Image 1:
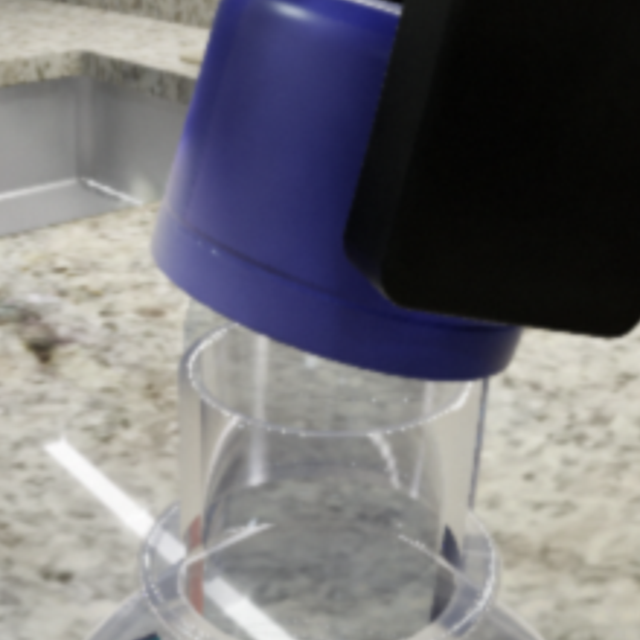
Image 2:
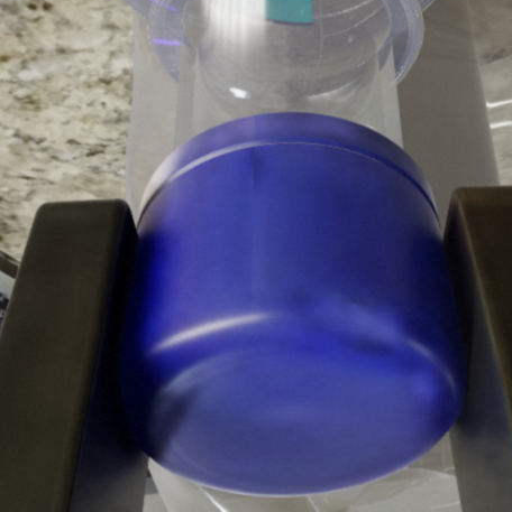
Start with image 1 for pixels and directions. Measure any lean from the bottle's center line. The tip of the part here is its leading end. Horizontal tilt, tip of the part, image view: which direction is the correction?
Right
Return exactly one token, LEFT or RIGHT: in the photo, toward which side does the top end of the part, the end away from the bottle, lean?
RIGHT
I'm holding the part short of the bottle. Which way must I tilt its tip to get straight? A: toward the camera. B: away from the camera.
B
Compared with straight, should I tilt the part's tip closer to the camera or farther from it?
Farther from the camera.
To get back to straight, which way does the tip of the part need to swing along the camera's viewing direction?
Away from the camera
